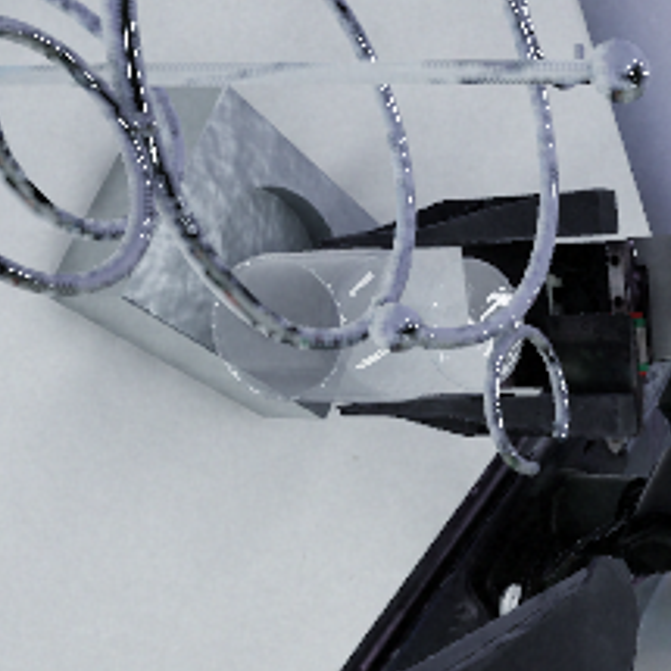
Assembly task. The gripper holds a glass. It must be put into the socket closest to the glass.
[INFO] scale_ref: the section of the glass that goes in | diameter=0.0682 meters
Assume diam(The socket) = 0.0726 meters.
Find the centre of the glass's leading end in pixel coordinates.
(282, 328)
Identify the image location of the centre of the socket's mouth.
(281, 265)
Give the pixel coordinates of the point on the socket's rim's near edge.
(213, 260)
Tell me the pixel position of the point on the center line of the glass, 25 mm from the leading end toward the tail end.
(323, 327)
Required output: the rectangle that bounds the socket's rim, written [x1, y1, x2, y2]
[213, 186, 340, 342]
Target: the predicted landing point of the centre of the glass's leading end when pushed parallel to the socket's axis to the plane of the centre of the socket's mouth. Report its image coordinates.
(273, 327)
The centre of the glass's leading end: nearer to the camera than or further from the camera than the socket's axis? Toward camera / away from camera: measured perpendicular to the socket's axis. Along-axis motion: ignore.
nearer
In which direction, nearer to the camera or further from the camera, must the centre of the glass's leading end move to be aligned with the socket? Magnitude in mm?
7 mm further
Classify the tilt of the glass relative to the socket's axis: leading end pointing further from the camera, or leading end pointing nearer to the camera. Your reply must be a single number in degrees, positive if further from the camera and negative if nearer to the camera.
7
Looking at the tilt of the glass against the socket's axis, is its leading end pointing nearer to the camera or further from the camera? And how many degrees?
7° further
